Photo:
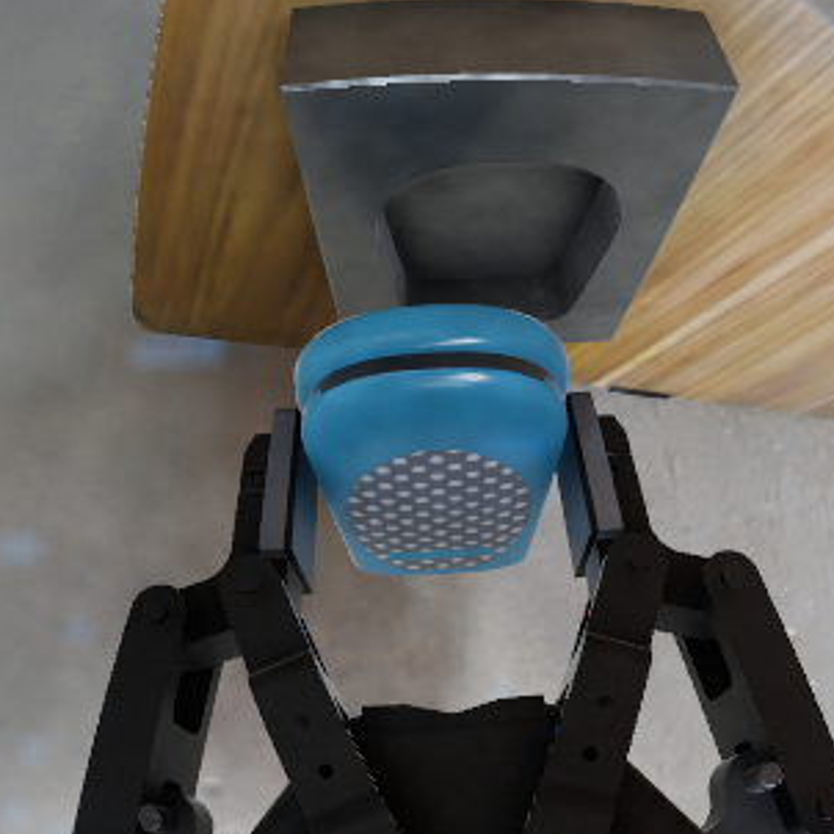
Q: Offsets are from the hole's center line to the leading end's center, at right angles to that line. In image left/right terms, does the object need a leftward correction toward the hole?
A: No
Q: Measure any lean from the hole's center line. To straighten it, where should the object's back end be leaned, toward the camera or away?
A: It should be leaned away from the camera.
